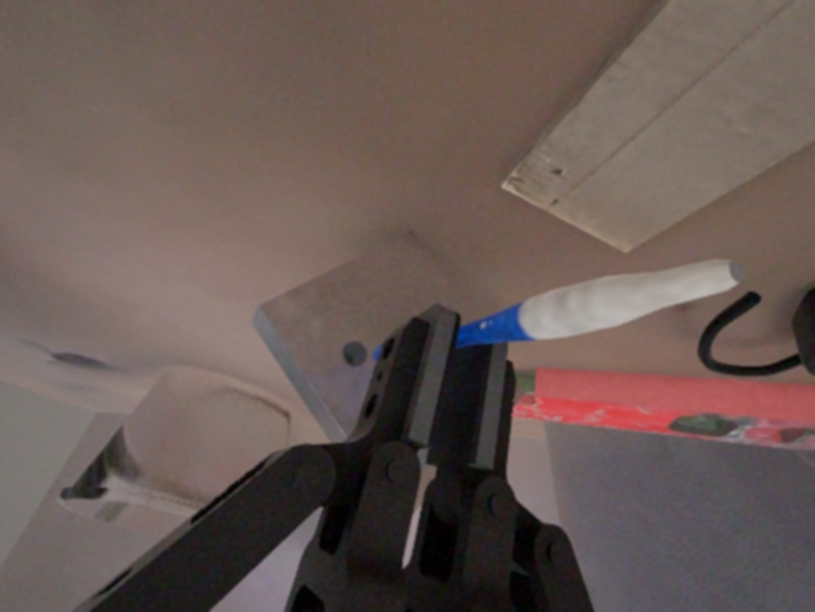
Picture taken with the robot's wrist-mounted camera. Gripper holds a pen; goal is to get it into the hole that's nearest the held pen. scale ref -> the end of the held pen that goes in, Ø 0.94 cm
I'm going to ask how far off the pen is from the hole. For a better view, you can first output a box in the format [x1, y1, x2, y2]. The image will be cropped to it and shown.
[300, 270, 460, 430]
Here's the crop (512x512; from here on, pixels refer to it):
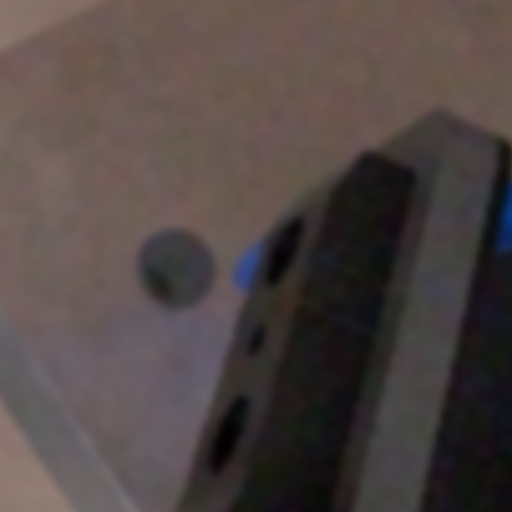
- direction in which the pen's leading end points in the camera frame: [-0.39, 0.18, 0.90]
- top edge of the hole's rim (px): [179, 228]
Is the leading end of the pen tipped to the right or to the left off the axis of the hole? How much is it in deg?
Hard to tell from this view: somewhere between 6.0 degrees left and 23.0 degrees right. A closer look or another angle would help.
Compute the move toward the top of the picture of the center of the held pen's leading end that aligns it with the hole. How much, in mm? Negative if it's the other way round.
1.4
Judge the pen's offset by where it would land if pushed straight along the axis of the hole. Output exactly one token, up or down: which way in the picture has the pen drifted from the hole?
down
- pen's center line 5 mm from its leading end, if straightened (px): [250, 270]
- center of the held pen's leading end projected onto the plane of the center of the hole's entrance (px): [229, 284]
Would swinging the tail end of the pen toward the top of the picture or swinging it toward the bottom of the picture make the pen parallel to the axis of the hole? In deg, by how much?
Can't tell exactly from this view: probably between 22.0 degrees up and 7.0 degrees down. I'd look again from closer, or from another side.
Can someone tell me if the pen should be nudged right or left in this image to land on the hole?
It should be nudged left.
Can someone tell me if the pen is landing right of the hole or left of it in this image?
It's landing right of it.
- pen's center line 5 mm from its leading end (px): [248, 276]
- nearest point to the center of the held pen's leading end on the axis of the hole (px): [184, 262]
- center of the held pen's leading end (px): [237, 279]
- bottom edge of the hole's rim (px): [175, 309]
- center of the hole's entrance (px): [177, 268]
